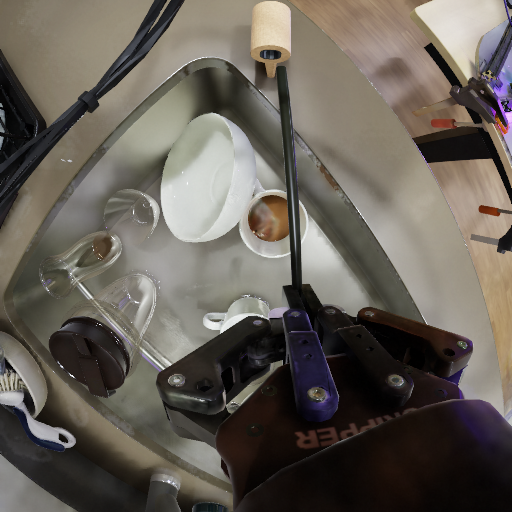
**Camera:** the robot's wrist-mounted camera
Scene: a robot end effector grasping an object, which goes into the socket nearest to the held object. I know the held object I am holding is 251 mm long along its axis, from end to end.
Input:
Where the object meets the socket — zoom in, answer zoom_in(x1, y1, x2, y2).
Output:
zoom_in(230, 30, 330, 130)
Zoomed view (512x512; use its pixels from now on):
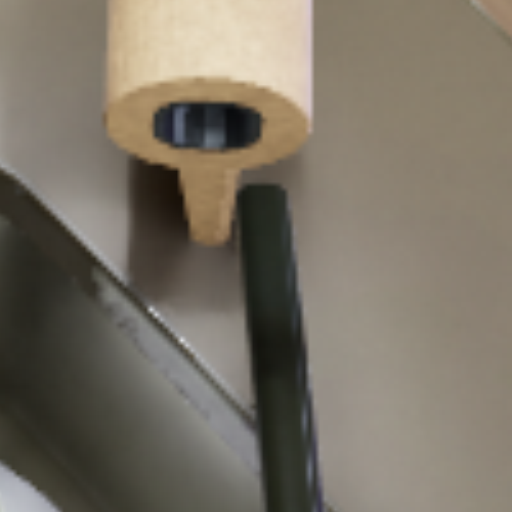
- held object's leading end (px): x=260, y=194
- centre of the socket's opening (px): x=207, y=126
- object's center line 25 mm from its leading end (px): x=275, y=327
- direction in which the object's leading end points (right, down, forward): [-0.04, -1.00, 0.00]
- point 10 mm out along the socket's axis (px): x=206, y=184
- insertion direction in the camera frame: [0.03, -0.97, -0.23]
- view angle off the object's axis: 50 degrees
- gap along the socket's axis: 7.0 mm
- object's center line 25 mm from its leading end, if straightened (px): x=257, y=345
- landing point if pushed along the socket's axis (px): x=260, y=155
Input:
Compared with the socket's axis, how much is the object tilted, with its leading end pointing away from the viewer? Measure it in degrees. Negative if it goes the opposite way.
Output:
13
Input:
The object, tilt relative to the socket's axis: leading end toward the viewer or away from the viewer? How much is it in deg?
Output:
away, 13 degrees
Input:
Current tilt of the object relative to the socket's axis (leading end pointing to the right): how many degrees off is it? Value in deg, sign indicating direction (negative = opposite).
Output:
-5
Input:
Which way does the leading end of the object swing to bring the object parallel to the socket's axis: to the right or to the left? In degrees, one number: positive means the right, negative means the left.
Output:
5
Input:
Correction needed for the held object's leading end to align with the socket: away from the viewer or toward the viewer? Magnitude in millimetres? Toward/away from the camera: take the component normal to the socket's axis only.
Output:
toward, 8.5 mm
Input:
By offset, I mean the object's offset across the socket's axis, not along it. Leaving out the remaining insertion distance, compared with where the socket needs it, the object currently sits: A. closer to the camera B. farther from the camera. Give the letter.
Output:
B
